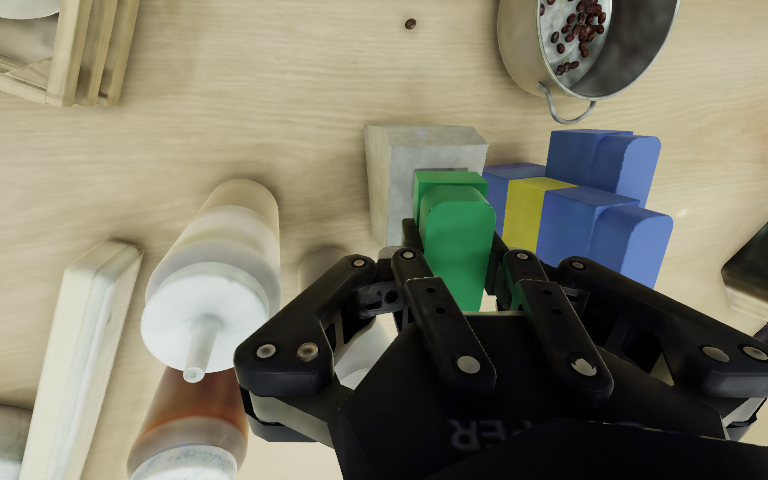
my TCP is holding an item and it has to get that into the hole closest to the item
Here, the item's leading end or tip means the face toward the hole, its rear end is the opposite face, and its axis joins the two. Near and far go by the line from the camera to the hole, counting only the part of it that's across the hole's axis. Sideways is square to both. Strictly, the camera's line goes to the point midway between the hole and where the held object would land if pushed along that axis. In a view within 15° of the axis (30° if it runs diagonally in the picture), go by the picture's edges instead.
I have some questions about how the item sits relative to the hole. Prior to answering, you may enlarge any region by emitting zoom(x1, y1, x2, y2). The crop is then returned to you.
zoom(290, 40, 560, 310)
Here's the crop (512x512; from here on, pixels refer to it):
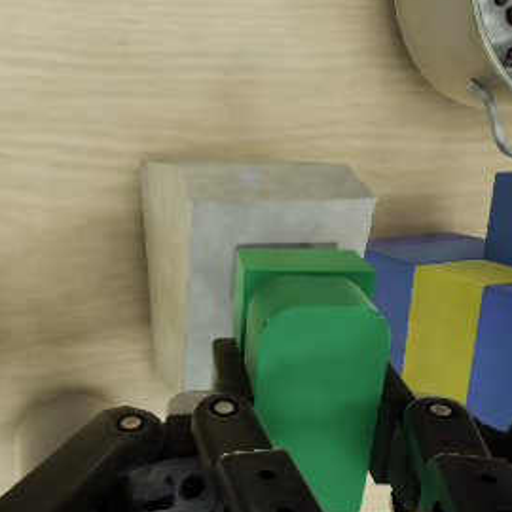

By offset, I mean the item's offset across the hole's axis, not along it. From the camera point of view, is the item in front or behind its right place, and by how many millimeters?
In front, 15 mm

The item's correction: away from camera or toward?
Away from the camera.

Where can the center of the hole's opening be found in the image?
(273, 330)

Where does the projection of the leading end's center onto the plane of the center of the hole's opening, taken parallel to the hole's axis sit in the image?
(260, 295)

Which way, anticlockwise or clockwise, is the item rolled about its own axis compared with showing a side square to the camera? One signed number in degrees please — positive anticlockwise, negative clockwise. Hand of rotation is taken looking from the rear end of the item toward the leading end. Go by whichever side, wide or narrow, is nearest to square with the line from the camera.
-23.5

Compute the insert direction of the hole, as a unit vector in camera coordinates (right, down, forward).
[-0.11, -0.62, 0.78]

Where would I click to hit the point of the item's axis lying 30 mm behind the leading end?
(305, 411)

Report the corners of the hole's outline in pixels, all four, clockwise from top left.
(233, 243), (338, 241), (306, 400), (219, 404)

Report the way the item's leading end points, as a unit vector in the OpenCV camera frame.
[-0.01, -0.45, 0.89]

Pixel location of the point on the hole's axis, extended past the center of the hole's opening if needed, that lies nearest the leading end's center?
(299, 395)

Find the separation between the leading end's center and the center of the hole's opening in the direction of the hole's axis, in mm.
35 mm

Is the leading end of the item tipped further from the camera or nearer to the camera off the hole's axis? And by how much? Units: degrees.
further, 13.1 deg

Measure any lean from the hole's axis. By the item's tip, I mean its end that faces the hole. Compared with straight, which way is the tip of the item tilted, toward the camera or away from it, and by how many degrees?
Away from the camera, 13.1°
